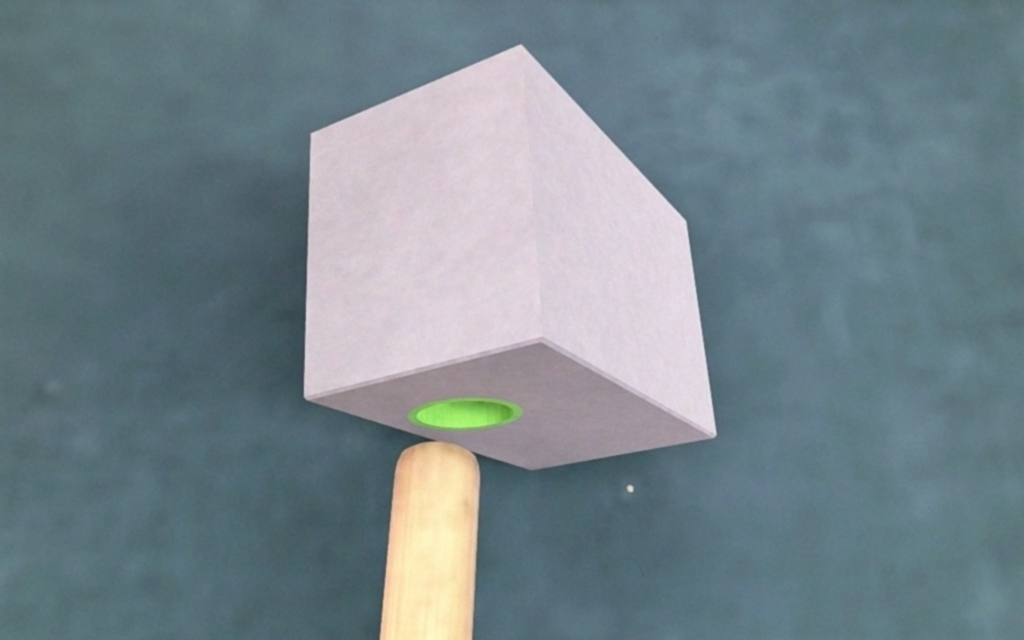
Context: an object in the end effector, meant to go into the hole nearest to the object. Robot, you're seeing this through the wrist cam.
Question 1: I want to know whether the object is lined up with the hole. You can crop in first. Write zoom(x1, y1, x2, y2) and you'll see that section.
zoom(320, 350, 610, 640)
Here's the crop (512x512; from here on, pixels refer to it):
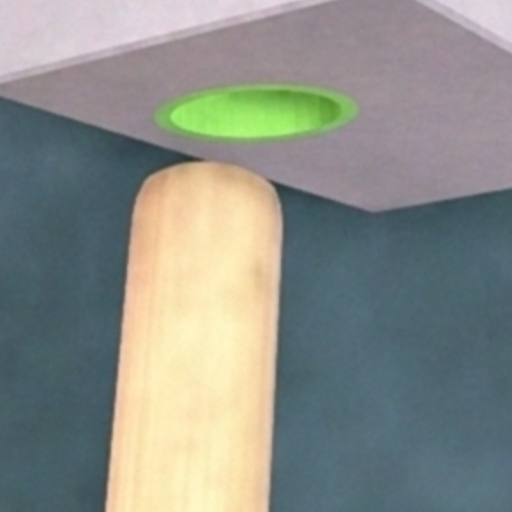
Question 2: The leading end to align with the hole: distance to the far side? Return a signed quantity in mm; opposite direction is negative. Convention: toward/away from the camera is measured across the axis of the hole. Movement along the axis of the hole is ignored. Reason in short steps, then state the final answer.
Leading end at (211, 177), hole at (257, 114)
Gap along the axis ≈ 6.8 mm
Pushed straight in, it lands at (209, 115)
Its miss has a component of 1.3 px to the near side
Scale that way ≈ 2.51 px/mm
Offset = 1.3 / 2.51 = 0.5 mm
=> 0.5
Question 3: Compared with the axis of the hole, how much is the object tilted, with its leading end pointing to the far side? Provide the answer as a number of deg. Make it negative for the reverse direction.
9
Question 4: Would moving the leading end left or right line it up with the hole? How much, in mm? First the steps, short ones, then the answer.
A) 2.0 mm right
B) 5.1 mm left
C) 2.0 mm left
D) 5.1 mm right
Leading end at (211, 177), hole at (257, 114)
Gap along the axis ≈ 6.8 mm
Pushed straight in, it lands at (209, 115)
Its miss has a component of 47.9 px left
Scale that way ≈ 9.37 px/mm
Offset = 47.9 / 9.37 = 5.1 mm
=> D
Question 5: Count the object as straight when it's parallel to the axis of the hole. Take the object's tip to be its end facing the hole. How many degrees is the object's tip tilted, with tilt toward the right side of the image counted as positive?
6°
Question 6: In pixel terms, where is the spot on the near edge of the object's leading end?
(210, 151)
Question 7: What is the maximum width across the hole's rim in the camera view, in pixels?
171 px
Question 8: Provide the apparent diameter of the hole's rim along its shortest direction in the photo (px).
46 px
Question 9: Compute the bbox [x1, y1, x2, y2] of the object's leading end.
[145, 151, 276, 201]
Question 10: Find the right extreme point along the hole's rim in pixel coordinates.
(343, 111)
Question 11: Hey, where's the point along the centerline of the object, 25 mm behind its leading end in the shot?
(192, 417)
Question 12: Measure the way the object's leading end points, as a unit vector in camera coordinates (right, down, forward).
[0.03, -0.86, 0.50]
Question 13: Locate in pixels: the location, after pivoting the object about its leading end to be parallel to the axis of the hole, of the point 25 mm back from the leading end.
(218, 424)
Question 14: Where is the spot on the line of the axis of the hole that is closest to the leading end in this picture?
(259, 176)
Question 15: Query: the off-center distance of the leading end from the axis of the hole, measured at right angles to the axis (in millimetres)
5.1 mm
